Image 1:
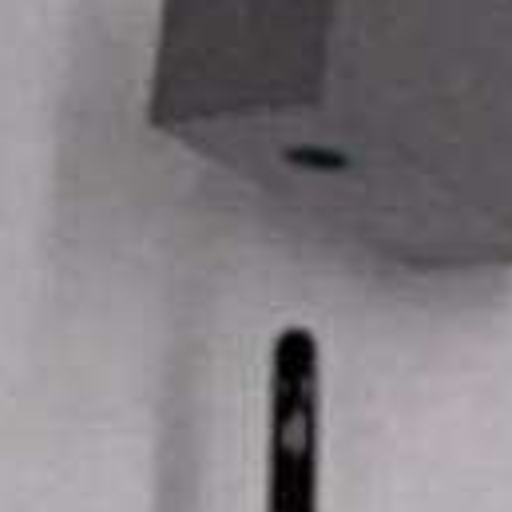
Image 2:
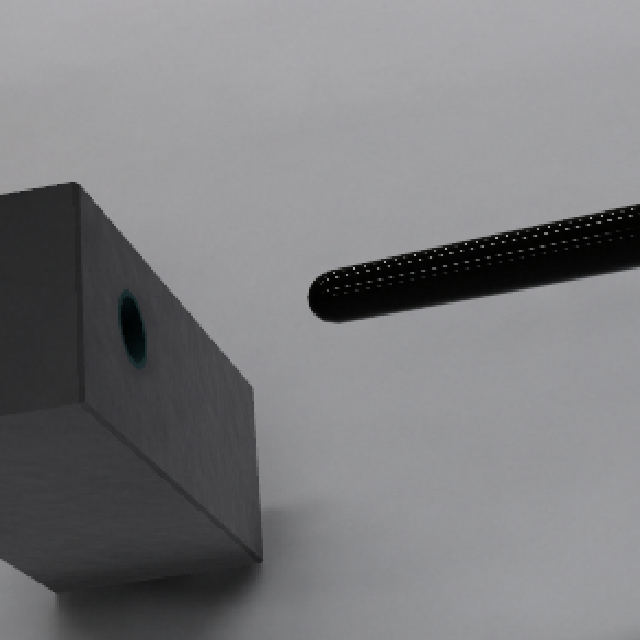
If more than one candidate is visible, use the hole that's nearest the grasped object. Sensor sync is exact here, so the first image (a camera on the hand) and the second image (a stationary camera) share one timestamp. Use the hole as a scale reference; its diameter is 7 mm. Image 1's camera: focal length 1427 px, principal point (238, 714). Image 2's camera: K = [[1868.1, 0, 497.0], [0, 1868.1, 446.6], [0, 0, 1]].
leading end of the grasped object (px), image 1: (295, 326)
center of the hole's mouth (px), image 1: (316, 158)
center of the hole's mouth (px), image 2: (132, 329)
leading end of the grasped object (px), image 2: (308, 302)
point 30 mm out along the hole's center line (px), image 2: (414, 283)
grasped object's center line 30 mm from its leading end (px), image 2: (594, 244)
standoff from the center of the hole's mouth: 18.8 mm
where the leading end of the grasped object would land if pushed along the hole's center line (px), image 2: (134, 331)
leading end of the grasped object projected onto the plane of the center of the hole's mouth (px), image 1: (318, 160)
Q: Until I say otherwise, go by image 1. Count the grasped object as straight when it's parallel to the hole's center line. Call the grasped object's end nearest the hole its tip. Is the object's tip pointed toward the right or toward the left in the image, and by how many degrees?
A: Toward the left, 7°
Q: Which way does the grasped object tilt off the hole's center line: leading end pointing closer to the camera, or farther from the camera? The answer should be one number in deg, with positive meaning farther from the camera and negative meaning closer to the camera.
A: -1
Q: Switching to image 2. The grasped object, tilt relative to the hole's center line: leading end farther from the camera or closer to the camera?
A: closer
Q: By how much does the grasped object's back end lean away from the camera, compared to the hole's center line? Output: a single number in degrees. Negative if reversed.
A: 7
